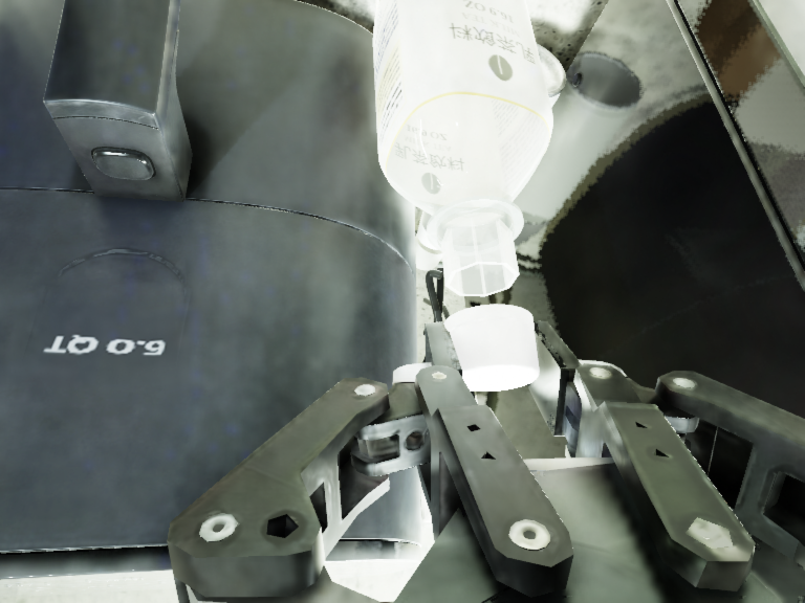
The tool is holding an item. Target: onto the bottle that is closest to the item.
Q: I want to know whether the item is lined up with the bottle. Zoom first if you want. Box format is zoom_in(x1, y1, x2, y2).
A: zoom_in(380, 250, 570, 440)
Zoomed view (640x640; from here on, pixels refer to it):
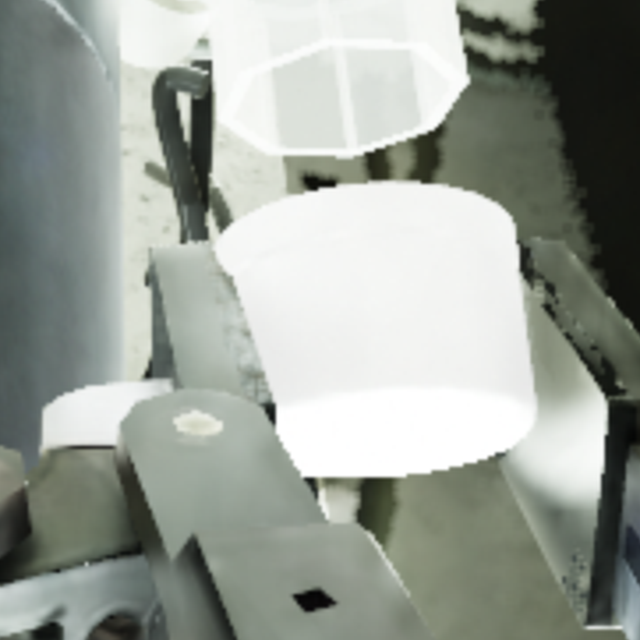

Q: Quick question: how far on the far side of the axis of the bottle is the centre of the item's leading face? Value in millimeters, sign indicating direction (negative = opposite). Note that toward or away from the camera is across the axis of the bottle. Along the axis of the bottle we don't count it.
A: 9

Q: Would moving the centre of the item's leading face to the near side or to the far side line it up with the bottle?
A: near side

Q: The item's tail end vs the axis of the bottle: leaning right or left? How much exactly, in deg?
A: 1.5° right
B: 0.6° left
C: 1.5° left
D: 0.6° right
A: C

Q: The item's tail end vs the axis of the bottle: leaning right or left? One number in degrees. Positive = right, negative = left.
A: -1.5

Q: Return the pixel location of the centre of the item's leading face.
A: [361, 244]

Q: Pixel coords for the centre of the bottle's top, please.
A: [341, 101]

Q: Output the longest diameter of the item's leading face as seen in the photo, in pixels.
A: 302 px

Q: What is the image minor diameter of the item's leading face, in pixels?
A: 114 px

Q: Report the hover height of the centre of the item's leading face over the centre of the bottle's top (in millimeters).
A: 11 mm

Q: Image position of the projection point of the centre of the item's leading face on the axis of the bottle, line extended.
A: [355, 203]

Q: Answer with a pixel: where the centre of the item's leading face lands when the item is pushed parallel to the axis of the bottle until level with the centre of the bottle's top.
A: [348, 146]
